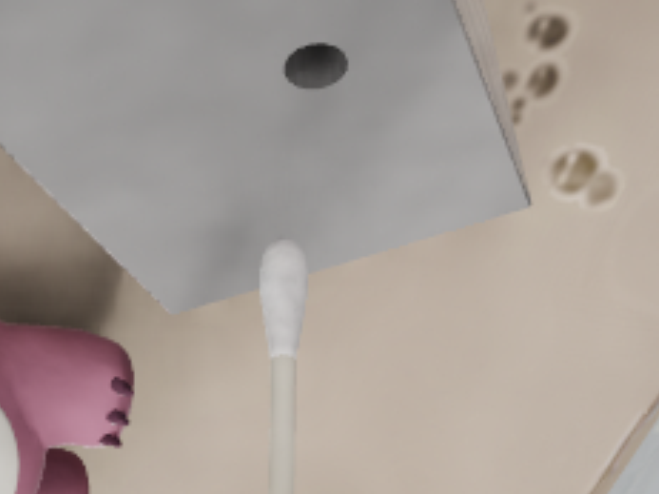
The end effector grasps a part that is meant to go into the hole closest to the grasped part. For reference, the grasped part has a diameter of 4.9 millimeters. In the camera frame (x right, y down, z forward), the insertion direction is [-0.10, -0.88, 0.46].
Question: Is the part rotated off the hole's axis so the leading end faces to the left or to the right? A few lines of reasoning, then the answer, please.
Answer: Leading end at (284, 238)
20 mm back along its center line: (282, 417)
If it were straight, that would be at (304, 411)
The difference has a component of 22.6 px to the left
At about 10.48 px/mm, that's 22.6 / 10.48 = 2.2 mm
Its back end leans asin(2.2 / 20) = 6° that way, so its leading end points to the right
Answer: right
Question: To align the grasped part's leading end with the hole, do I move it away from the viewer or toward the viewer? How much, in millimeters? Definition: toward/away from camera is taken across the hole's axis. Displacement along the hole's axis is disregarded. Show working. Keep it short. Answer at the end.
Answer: Leading end at (284, 238), hole at (315, 67)
Gap along the axis ≈ 9.5 mm
Pushed straight in, it lands at (276, 165)
Its miss has a component of 91.8 px away from the viewer
Scale that way ≈ 6.55 px/mm
Offset = 91.8 / 6.55 = 14.0 mm
Answer: toward, 14.0 mm
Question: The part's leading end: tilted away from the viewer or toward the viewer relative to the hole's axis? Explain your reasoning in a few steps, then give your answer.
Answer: Leading end at (284, 238)
20 mm back along its center line: (282, 417)
If it were straight, that would be at (304, 411)
The difference has a component of 3.7 px away from the viewer
At about 4.65 px/mm, that's 3.7 / 4.65 = 0.8 mm
Its back end leans asin(0.8 / 20) = 2° that way, so its leading end points toward the viewer
Answer: toward
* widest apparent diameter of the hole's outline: 64 px
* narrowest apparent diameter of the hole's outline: 45 px
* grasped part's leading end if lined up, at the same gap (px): (326, 144)
